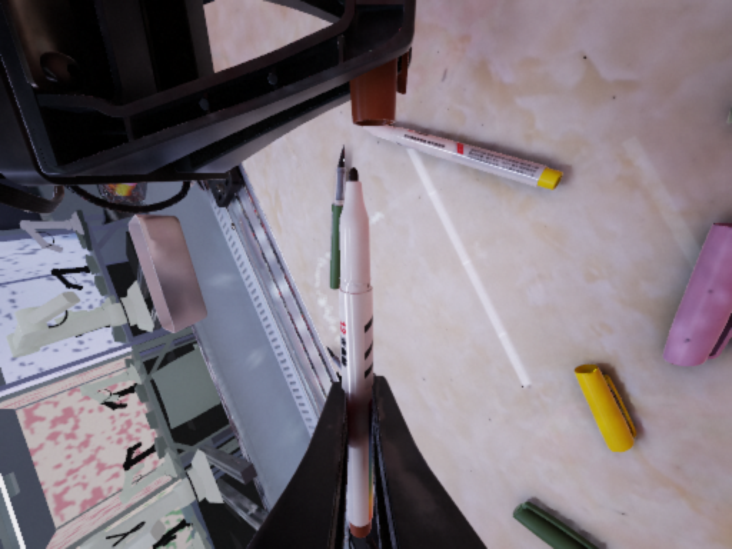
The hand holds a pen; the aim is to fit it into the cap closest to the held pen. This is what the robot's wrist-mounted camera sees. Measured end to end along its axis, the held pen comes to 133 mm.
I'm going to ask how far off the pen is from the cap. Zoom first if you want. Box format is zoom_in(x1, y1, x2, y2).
zoom_in(250, 90, 450, 290)
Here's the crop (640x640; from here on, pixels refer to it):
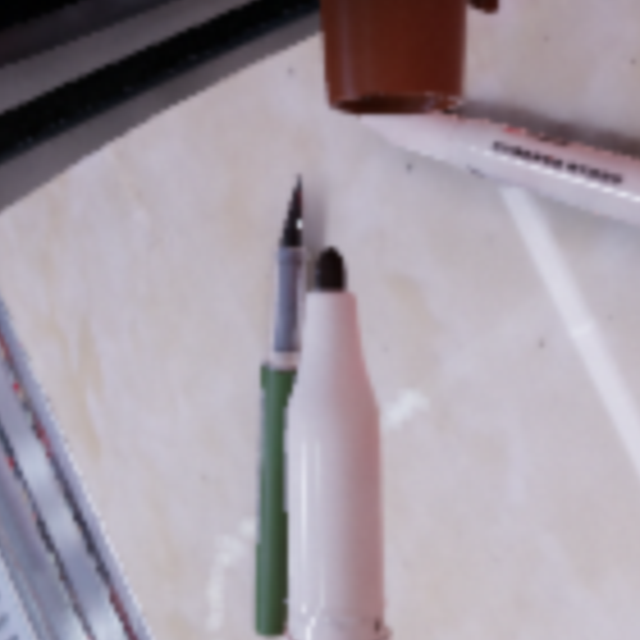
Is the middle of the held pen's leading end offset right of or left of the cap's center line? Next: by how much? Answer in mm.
5 mm left
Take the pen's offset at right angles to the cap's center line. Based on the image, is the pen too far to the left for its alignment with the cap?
Yes
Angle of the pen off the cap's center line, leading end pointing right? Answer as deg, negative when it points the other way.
1
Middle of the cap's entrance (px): (395, 105)
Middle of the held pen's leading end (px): (330, 247)
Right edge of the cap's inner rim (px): (455, 104)
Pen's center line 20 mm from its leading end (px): (335, 492)
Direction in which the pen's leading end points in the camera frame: [-0.01, -0.95, -0.30]
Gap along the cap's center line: 10 mm
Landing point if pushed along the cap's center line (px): (325, 103)
